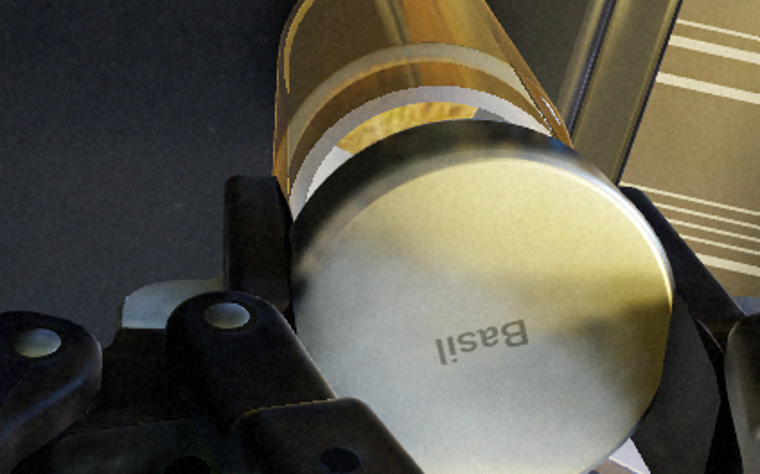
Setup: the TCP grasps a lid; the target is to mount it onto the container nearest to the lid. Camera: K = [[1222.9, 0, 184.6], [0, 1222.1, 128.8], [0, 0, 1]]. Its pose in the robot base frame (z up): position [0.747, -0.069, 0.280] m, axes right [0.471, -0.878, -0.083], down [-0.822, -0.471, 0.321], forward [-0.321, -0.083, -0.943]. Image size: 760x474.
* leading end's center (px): [456, 291]
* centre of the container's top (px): [424, 193]
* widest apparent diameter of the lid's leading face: 370 px
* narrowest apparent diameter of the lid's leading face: 330 px
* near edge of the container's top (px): [386, 57]
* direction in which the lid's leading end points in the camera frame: [0.00, -0.29, 0.96]
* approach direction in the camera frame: [0.08, -0.32, 0.94]
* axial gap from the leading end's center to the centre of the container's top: 28.3 mm
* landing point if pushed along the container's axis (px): [432, 203]

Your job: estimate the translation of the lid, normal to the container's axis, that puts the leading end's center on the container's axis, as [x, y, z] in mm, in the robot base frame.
[0.8, 1.8, 0.0]

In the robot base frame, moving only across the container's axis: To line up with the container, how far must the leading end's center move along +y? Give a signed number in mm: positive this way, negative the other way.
+1.8

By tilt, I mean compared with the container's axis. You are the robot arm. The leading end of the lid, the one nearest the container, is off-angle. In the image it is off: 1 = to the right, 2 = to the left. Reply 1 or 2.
2

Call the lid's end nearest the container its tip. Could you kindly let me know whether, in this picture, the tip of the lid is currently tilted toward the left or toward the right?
The tip is tilted toward the left.

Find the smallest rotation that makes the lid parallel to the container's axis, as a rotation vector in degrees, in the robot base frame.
[-3, -4, 0]

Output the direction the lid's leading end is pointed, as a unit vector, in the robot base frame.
[-0.07, 0.05, -1.00]

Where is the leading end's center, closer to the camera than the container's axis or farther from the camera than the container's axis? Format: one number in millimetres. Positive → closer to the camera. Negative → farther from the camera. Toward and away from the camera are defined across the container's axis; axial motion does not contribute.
-1.8

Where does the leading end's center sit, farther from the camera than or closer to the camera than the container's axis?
farther
